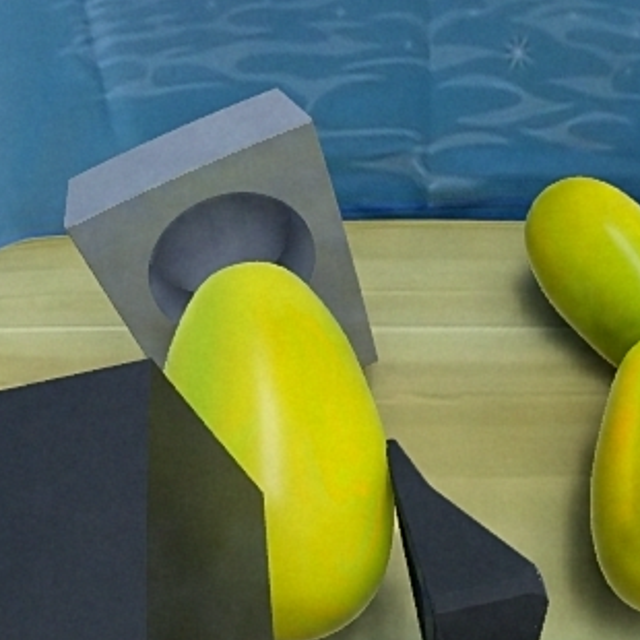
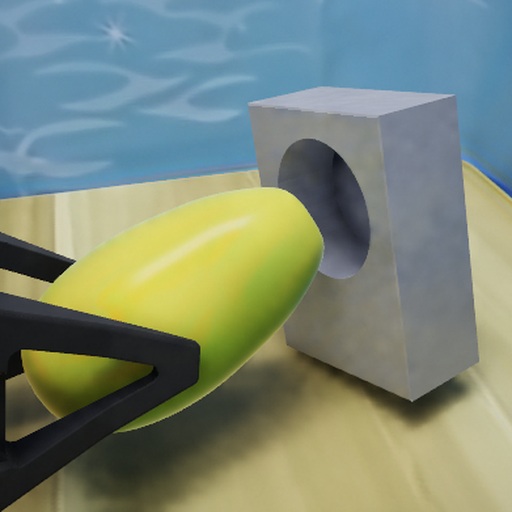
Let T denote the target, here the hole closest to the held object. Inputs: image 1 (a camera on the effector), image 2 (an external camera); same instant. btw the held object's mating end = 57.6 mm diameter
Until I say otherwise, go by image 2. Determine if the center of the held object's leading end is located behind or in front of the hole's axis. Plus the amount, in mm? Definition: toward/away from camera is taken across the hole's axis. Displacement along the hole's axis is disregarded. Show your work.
Image 2: leading end at (305, 219), hole at (321, 209)
Image 1: leading end at (248, 283), hole at (233, 269)
Let g be the gap along the axis, d the offset away from image 2's camera, and s the offset downward in image 2
s ≈ 1.4 mm
In image 2 it looks 7.0 mm out along the axis: 0.83 g + 0.56 d = 7.0
In image 1 it looks 2.7 mm across the axis (right is positive): -0.93 d + 0.37 s = 2.7
Solving: g = 10.0 mm, d = -2.3 mm
Answer: 2.3 mm in front
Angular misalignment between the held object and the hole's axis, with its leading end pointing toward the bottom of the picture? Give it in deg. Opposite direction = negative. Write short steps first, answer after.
Leading end at (305, 219)
50 mm back along its center line: (195, 291)
If it were straight, that would be at (192, 258)
The difference has a component of 32.3 px toward the bottom of the picture
At about 2.75 px/mm, that's 32.3 / 2.75 = 11.7 mm
Its rear end leans asin(11.7 / 50) = 14° that way, so its leading end points toward the top of the picture
Answer: -14
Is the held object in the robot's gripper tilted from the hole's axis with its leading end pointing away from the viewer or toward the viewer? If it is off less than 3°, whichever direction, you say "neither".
Toward
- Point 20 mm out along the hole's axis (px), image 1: (246, 302)
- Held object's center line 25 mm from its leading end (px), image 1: (256, 350)
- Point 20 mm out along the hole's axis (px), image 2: (280, 223)
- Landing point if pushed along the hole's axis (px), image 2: (325, 211)
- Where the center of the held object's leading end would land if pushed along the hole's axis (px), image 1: (241, 268)
